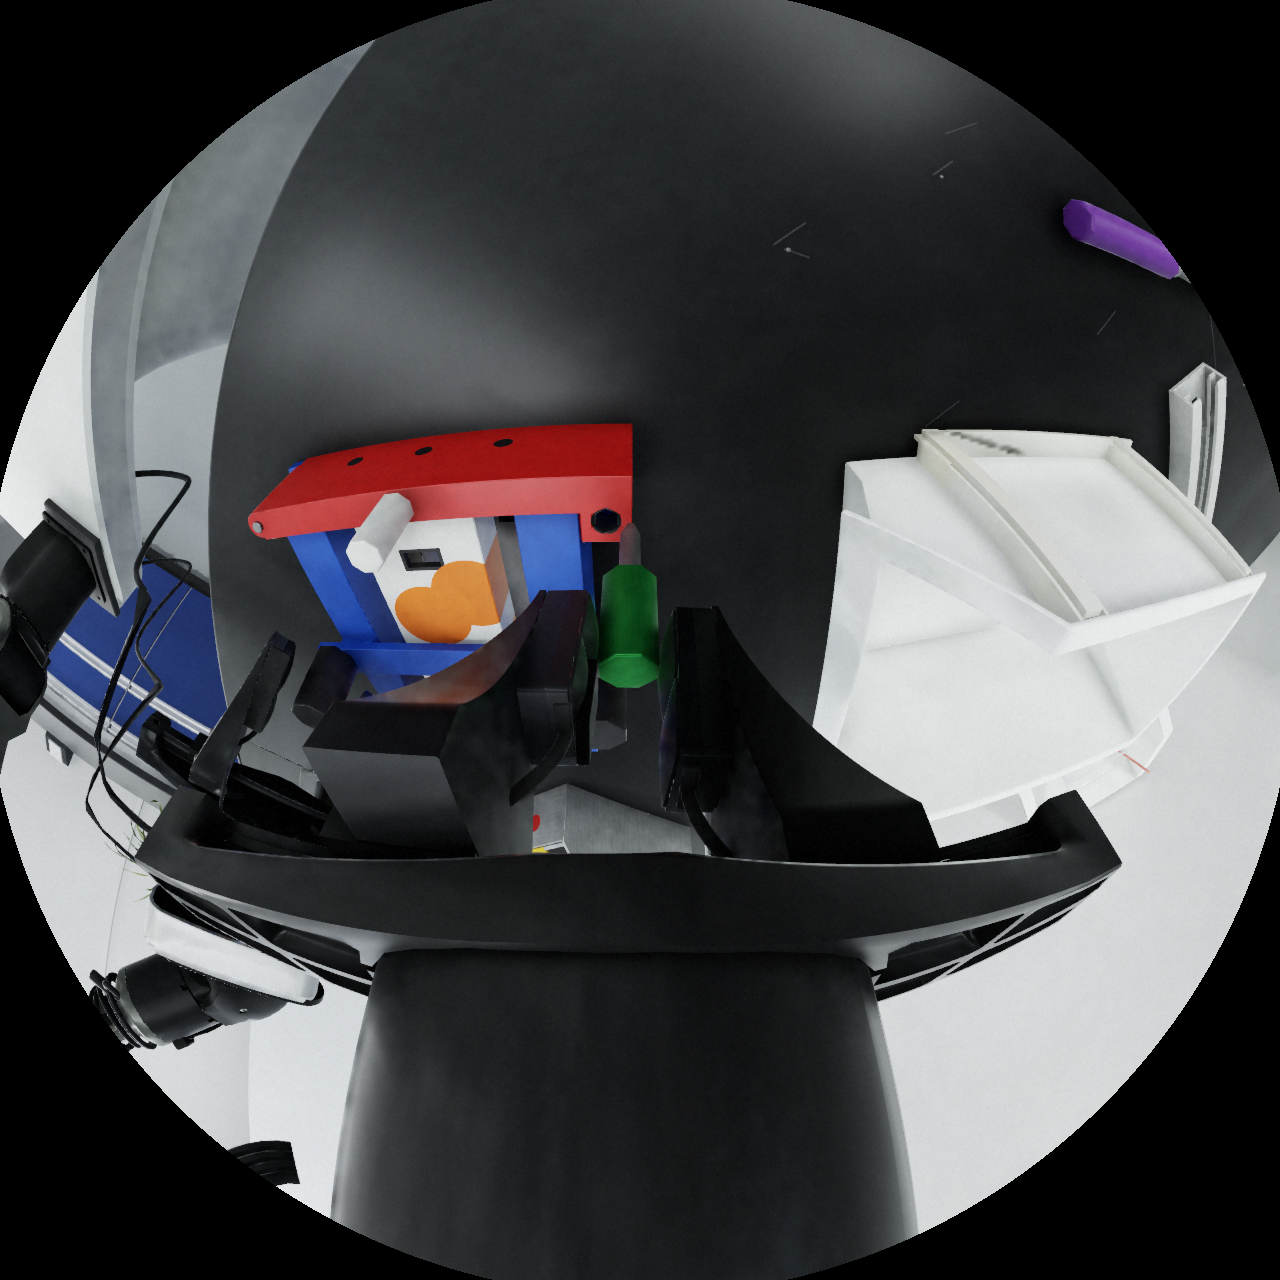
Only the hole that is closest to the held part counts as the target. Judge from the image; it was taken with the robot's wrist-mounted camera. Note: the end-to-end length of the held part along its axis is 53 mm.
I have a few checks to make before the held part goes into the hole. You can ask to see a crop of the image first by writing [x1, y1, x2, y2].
[570, 480, 710, 620]
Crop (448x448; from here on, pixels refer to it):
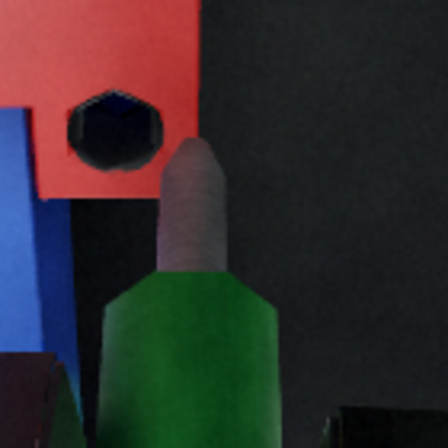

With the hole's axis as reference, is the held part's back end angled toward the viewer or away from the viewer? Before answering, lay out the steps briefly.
Leading end at (193, 147)
30 mm back along its center line: (189, 378)
If it were straight, that would be at (192, 359)
The difference has a component of 20.4 px away from the viewer
At about 9.15 px/mm, that's 20.4 / 9.15 = 2.2 mm
Its back end leans asin(2.2 / 30) = 4° that way, so its leading end points toward the viewer
Answer: away

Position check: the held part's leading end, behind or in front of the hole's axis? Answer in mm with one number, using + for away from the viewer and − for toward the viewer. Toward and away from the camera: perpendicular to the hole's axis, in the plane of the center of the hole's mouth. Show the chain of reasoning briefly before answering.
Leading end at (193, 147), hole at (115, 134)
Gap along the axis ≈ 2.6 mm
Pushed straight in, it lands at (193, 131)
Its miss has a component of 5.5 px toward the viewer
Scale that way ≈ 8.55 px/mm
Offset = 5.5 / 8.55 = 0.6 mm
Answer: -0.6

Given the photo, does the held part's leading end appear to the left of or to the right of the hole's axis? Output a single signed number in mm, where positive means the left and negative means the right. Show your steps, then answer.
Leading end at (193, 147), hole at (115, 134)
Gap along the axis ≈ 2.6 mm
Pushed straight in, it lands at (193, 131)
Its miss has a component of 78.4 px to the right
Scale that way ≈ 10.37 px/mm
Offset = 78.4 / 10.37 = 7.6 mm
Answer: -7.6
